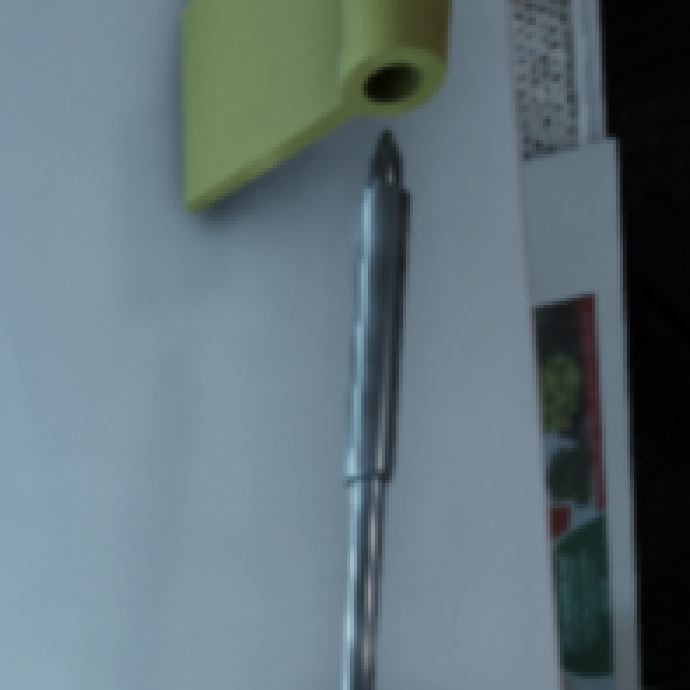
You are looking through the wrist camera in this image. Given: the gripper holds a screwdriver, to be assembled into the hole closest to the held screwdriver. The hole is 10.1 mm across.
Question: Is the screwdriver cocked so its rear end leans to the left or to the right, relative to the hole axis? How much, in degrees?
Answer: 0°

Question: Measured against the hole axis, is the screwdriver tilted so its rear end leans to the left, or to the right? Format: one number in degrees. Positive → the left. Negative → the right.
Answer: 0

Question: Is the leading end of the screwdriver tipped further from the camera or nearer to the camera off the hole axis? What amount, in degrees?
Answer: Further, 7°

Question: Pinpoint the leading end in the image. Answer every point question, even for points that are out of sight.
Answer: (387, 130)

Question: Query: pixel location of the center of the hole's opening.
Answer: (392, 84)

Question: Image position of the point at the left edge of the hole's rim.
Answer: (363, 88)

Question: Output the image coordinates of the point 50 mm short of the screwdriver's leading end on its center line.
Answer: (370, 431)

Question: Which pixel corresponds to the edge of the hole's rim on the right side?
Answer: (422, 79)

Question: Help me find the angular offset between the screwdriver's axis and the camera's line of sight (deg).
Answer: 56°

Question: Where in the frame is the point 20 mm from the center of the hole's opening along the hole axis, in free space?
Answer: (386, 220)

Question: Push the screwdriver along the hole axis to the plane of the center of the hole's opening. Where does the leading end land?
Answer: (389, 85)
